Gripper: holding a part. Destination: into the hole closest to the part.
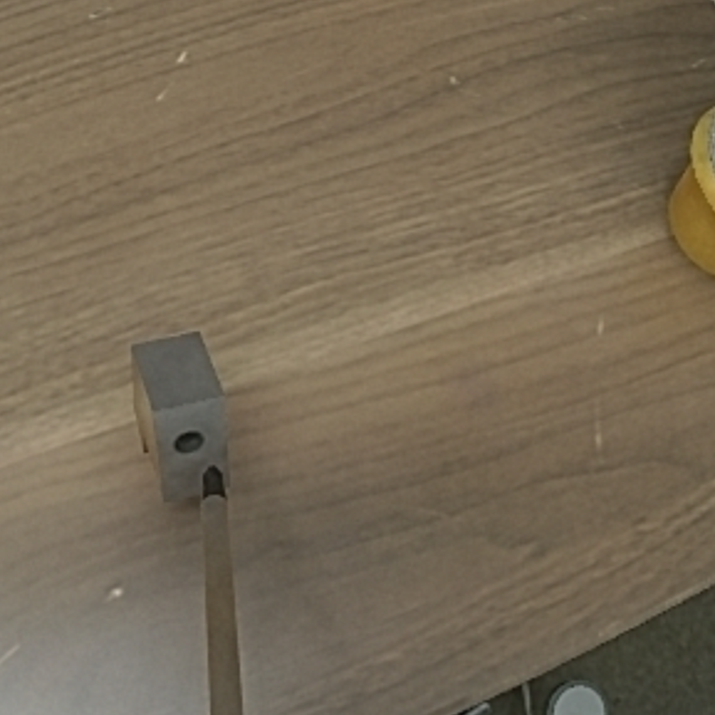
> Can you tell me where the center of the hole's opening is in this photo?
(188, 442)
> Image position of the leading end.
(212, 467)
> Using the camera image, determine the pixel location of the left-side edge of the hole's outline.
(175, 447)
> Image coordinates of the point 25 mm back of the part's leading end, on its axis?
(216, 537)
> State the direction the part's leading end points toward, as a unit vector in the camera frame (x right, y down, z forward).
[0.00, -0.57, 0.82]
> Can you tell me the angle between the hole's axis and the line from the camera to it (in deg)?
47.9
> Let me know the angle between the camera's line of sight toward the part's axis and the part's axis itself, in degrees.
37.5
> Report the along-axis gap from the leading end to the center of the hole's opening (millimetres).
3
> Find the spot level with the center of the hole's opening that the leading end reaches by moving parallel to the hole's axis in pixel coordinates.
(209, 459)
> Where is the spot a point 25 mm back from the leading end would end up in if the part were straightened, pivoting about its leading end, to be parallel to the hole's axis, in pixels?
(241, 549)
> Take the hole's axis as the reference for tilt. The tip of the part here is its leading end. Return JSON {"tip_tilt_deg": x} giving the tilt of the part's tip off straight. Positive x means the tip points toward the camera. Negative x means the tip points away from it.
{"tip_tilt_deg": -13.3}
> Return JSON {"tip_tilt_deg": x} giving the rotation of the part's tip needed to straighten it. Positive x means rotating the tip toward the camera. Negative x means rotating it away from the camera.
{"tip_tilt_deg": 13.3}
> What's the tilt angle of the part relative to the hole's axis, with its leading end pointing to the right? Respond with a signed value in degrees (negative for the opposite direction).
10.1
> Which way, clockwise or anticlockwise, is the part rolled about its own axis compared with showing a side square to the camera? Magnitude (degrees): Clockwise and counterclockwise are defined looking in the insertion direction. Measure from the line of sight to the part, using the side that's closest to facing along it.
Unclear from this view: probably between 30.0° clockwise and 3.0° anticlockwise. A closer look or another angle would help.
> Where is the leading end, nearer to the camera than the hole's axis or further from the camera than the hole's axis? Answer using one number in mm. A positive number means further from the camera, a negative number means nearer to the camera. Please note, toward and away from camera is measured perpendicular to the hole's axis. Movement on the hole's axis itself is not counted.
8
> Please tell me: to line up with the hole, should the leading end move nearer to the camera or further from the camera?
nearer
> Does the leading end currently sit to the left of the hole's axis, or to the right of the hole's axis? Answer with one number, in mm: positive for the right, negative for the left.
3
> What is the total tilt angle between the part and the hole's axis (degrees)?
16.7
